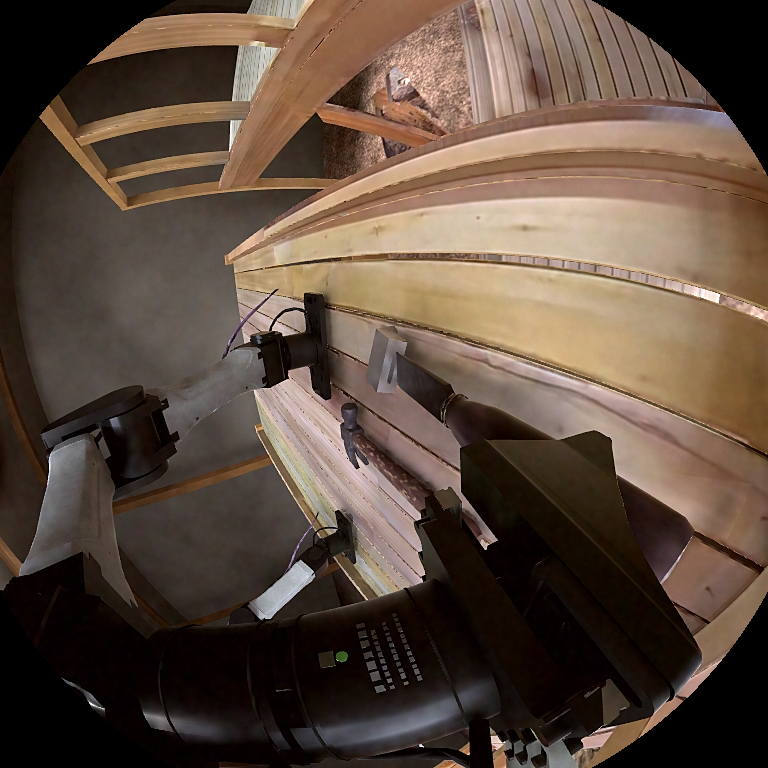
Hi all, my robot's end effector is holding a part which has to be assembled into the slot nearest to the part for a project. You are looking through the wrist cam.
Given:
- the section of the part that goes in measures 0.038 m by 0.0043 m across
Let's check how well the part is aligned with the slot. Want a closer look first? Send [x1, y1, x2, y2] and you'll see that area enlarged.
[350, 320, 470, 440]
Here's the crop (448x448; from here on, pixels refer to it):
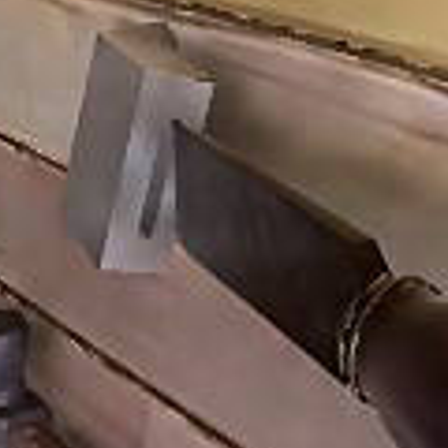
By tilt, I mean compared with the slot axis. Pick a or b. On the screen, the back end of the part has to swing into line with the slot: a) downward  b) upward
a
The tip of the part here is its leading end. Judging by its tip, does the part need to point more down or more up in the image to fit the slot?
up
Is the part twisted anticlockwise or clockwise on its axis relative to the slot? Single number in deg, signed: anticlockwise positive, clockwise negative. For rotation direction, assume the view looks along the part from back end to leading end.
15
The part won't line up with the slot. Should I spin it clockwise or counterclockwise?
Spin it 15° clockwise.
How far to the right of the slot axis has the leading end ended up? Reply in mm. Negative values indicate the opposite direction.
4
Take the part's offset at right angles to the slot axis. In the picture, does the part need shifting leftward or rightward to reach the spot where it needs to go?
It needs shifting leftward.
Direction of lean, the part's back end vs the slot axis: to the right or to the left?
Right
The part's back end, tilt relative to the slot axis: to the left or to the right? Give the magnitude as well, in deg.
Right, 2°
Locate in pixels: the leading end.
(175, 181)
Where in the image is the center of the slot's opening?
(158, 179)
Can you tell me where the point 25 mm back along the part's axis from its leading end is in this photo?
(209, 205)
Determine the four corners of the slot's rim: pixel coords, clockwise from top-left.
(165, 116), (181, 118), (151, 241), (135, 239)
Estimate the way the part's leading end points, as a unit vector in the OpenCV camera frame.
[-0.33, -0.31, 0.89]
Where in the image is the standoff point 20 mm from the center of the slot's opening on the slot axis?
(181, 204)
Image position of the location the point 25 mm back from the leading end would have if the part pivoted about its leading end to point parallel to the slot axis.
(206, 212)
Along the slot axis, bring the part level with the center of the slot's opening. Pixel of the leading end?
(171, 177)
